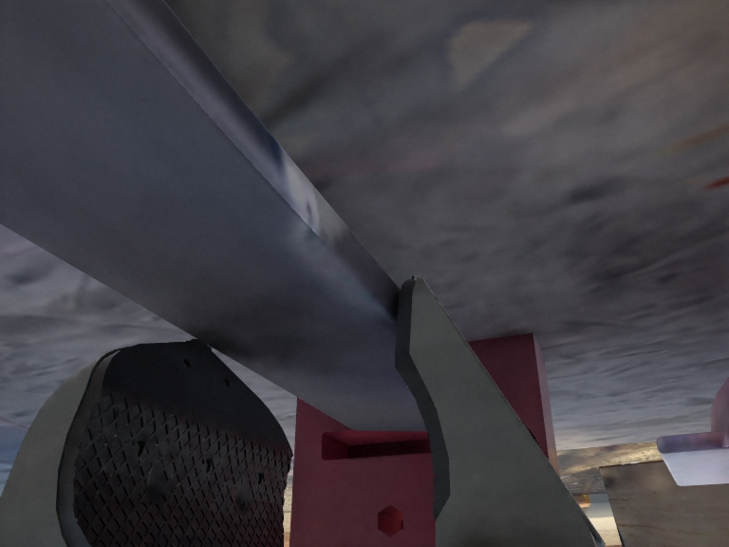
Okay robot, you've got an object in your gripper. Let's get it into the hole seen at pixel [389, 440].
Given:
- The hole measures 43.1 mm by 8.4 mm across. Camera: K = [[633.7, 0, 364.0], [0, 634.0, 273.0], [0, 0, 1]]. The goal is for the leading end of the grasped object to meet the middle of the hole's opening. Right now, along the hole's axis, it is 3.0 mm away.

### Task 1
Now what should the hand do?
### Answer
Turn the object 5 degrees counterclockwise, as seen from its tail end. Shift the object 11 mm left and 4 mm down in the image. Then slide it straight in.
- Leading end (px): [423, 420]
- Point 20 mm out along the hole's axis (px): [363, 425]
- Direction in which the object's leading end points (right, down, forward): [0.37, 0.43, 0.83]
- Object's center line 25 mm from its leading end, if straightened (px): [393, 396]
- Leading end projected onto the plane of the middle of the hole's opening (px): [426, 422]
